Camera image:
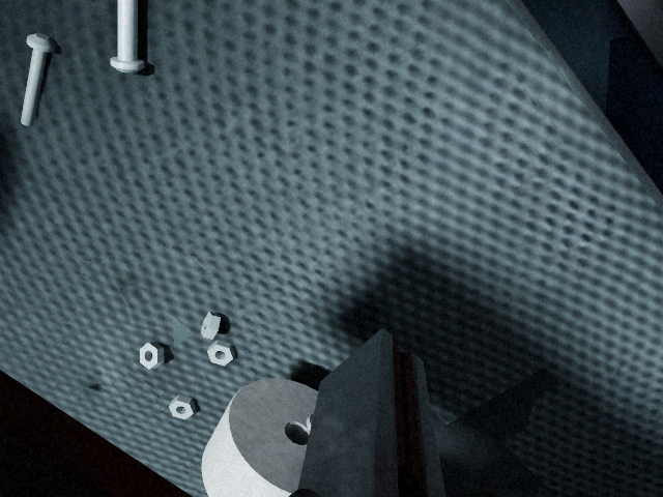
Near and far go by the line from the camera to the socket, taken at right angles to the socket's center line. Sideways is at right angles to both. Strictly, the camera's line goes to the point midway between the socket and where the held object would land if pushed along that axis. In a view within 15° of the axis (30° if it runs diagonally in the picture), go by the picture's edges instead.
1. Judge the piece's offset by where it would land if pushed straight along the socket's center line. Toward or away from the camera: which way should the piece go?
Toward the camera
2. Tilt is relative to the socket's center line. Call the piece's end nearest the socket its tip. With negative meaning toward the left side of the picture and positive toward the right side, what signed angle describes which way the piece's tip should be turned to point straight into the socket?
+15.7°
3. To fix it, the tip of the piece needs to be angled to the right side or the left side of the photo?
It needs to be angled to the right side.
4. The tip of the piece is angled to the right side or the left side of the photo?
It is angled to the left side.
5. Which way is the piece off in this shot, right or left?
It's off to the right.
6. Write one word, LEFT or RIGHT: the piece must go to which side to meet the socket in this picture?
LEFT
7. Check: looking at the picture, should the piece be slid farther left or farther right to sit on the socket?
Farther left
